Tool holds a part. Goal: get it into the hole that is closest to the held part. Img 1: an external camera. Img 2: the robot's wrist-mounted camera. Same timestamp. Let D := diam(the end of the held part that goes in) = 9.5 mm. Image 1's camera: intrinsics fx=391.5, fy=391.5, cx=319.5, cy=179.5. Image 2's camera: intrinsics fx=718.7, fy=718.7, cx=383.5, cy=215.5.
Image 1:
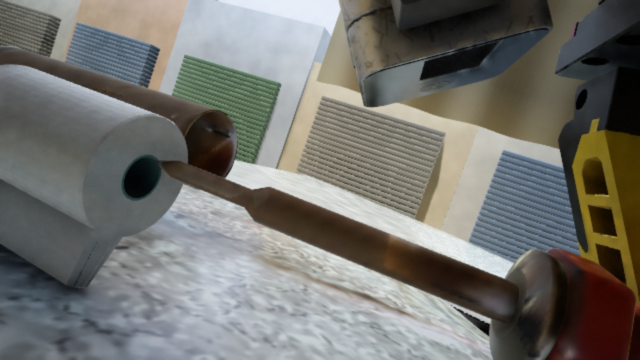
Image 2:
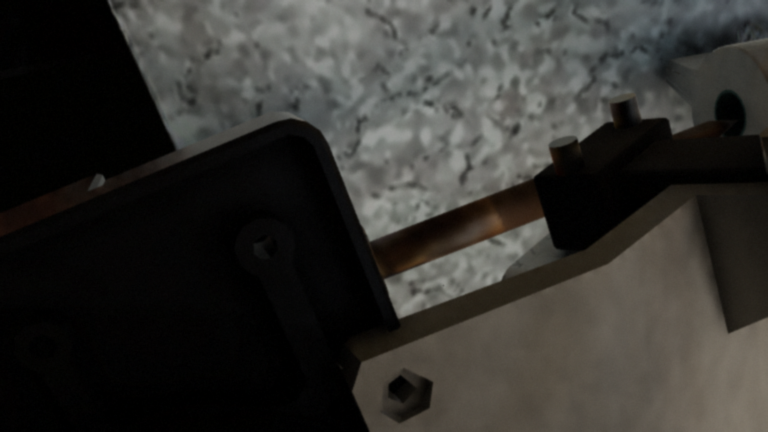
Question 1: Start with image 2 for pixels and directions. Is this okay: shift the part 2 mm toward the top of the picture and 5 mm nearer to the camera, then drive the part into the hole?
No. That move goes the wrong way. Swing the part's tail end 10° toward the top of the picture and 3° nearer to the camera, pivoting on its leading end. Shift the part 2 mm toward the top of the picture and 5 mm further from the camera. Then push it straight in.
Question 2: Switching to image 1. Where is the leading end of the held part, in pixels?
x=153, y=160
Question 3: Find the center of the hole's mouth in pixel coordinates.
x=142, y=177
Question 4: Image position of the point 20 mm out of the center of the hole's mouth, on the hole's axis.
x=201, y=204
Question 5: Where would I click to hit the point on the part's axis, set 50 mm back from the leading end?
x=329, y=231
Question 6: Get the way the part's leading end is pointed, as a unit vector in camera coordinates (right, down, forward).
[-0.92, -0.35, 0.15]
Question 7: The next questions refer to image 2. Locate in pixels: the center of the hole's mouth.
x=729, y=115
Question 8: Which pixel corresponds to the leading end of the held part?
x=738, y=120
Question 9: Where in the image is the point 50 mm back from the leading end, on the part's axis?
x=546, y=194
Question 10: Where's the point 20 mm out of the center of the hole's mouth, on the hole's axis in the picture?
x=654, y=130
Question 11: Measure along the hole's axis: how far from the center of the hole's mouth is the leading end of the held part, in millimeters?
1 mm
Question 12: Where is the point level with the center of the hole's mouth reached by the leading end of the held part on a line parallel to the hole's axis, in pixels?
x=743, y=119
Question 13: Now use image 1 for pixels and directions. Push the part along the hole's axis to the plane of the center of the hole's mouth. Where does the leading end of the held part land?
x=149, y=158
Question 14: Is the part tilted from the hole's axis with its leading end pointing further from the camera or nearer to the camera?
Nearer
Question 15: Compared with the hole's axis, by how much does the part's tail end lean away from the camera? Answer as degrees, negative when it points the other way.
10
